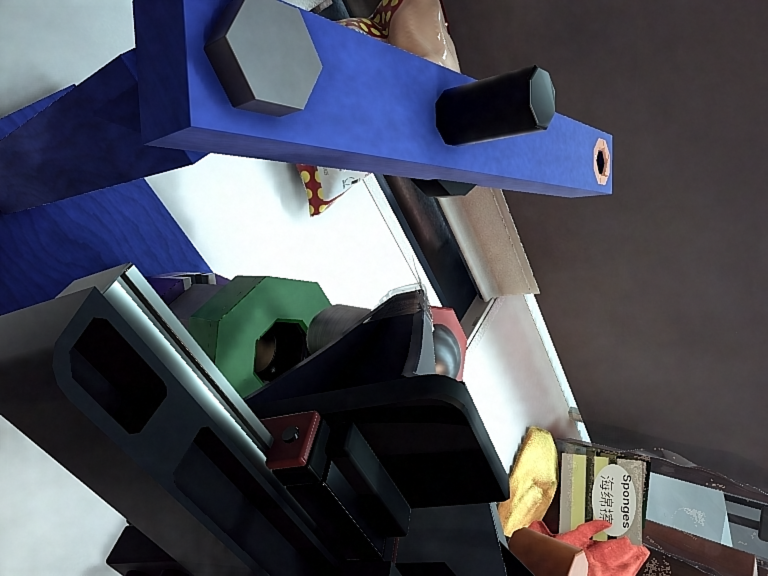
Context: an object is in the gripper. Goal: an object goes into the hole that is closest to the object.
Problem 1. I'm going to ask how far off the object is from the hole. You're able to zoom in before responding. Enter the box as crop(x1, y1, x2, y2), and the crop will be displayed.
crop(210, 200, 560, 550)
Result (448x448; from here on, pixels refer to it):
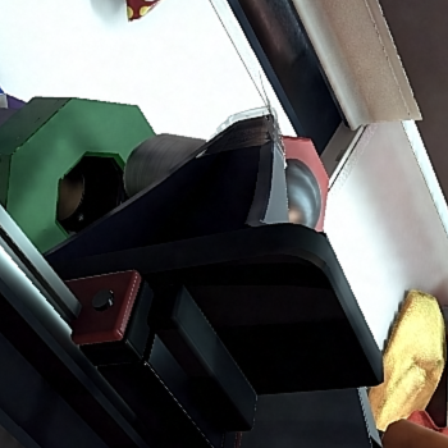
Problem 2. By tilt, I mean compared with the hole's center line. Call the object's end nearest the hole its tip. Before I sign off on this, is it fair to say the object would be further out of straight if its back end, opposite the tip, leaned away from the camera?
No
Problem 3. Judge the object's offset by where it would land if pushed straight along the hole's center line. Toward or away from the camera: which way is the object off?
Away from the camera
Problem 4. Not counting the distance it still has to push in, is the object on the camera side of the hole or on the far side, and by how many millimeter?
On the far side, 4 mm.
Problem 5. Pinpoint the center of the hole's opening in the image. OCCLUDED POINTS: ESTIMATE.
[97, 199]
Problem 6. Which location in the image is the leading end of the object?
[151, 172]
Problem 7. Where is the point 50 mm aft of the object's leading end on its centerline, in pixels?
[277, 203]
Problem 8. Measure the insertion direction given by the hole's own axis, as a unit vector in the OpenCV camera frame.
[-0.74, -0.03, 0.67]
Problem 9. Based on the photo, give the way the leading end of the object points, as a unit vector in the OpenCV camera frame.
[-0.69, -0.08, 0.72]
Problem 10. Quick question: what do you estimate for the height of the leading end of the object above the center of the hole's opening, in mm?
18 mm
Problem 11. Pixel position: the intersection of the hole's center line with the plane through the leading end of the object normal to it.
[135, 207]
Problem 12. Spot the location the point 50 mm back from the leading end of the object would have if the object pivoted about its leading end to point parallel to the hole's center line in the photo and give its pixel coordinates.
[287, 192]
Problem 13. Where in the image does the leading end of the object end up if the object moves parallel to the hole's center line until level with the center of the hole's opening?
[113, 167]
